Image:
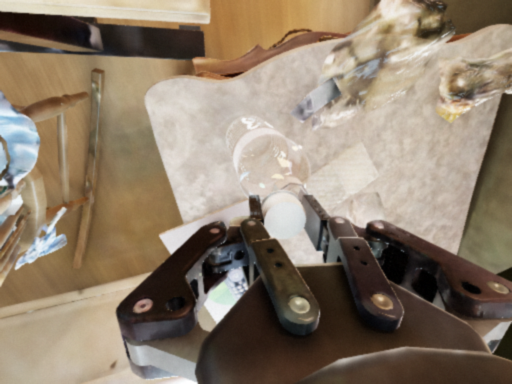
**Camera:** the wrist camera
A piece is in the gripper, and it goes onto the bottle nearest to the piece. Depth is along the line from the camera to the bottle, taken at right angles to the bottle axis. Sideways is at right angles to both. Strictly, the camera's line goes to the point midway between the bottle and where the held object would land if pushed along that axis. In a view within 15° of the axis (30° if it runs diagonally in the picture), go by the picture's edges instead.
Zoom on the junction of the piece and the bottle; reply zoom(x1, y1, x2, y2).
zoom(240, 150, 340, 250)
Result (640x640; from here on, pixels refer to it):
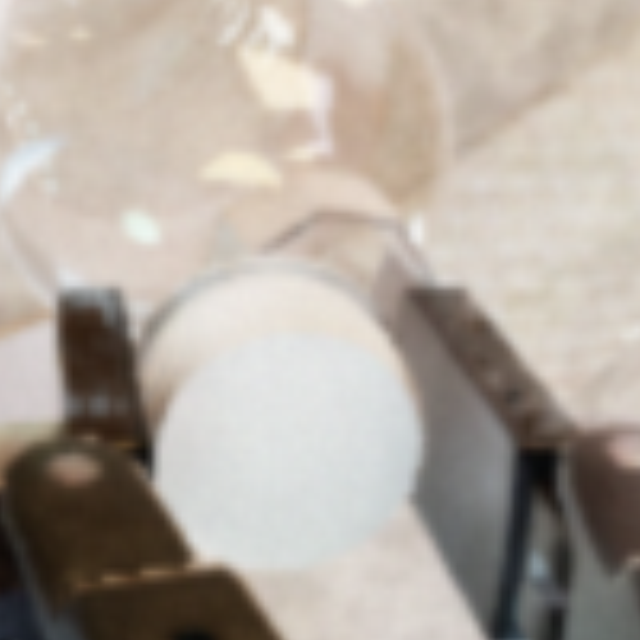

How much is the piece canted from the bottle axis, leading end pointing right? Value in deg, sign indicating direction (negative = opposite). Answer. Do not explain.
+4

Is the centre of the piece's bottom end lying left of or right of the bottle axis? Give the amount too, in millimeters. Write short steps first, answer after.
Leading end at (261, 386), bottle at (332, 306)
Gap along the axis ≈ 5.1 mm
Pushed straight on, it lands at (248, 363)
Its miss has a component of 101.6 px left
Scale that way ≈ 9.0 px/mm
Offset = 101.6 / 9.0 = 11.3 mm
=> 11.3 mm left
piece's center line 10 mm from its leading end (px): (278, 428)
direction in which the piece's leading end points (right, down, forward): [-0.07, -0.37, 0.93]
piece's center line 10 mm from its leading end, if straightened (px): (289, 433)
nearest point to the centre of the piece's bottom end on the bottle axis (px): (348, 327)
